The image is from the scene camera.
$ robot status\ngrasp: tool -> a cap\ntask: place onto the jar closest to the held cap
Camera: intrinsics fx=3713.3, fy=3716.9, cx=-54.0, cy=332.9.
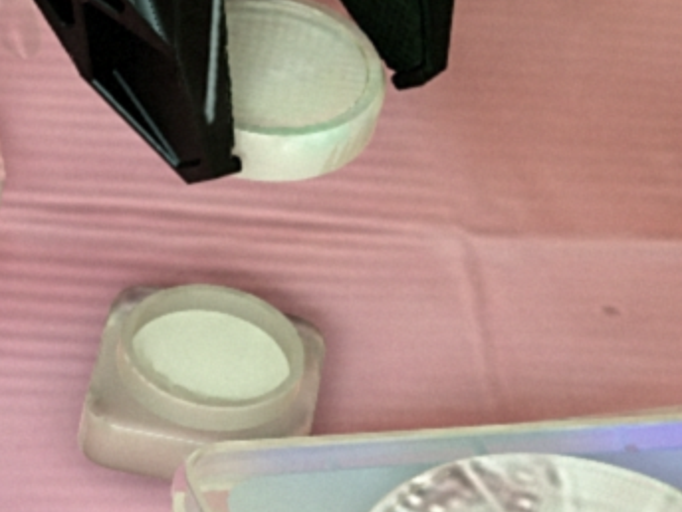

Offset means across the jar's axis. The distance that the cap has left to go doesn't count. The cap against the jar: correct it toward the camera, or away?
away
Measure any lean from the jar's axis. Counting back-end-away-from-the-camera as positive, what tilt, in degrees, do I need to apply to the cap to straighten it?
2 degrees
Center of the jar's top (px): (214, 344)
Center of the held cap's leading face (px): (257, 102)
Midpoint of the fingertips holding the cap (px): (312, 137)
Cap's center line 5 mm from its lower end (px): (264, 70)
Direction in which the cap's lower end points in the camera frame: [-0.11, 0.74, 0.67]
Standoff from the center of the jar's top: 45.7 mm
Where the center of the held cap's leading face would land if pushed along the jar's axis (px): (196, 375)
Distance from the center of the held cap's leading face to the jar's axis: 7.1 mm
